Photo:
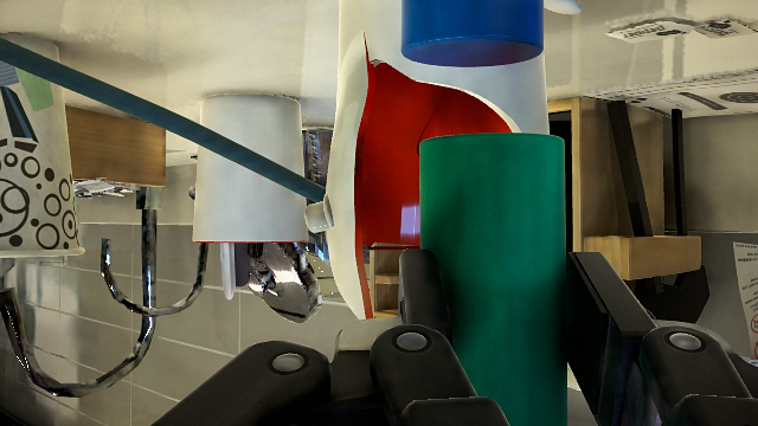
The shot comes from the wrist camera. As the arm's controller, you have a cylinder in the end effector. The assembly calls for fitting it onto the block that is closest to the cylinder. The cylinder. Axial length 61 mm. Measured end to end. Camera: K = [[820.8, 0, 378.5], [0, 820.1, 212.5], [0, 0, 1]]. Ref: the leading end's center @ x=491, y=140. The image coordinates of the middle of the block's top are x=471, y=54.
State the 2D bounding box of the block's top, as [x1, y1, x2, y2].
[400, 38, 543, 67]
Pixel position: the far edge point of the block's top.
x=472, y=67
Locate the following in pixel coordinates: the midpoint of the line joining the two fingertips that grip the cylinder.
x=492, y=295
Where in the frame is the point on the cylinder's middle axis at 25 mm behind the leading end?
x=492, y=261
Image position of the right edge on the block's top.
x=544, y=53
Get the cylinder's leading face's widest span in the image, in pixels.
145
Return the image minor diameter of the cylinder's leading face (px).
15
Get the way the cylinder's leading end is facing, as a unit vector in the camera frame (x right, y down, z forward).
[-0.01, -1.00, 0.02]
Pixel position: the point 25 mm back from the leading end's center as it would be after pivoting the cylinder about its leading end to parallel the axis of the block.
x=490, y=261
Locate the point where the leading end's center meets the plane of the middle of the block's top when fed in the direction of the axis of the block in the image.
x=491, y=52
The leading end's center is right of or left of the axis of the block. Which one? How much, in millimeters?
4 mm right
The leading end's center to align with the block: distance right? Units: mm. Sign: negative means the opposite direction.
-4
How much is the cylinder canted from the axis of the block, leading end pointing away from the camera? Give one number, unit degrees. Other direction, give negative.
0.2
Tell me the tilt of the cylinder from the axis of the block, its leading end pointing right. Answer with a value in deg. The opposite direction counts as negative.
-0.8
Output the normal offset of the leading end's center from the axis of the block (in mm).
4
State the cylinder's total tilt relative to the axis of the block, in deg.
0.8
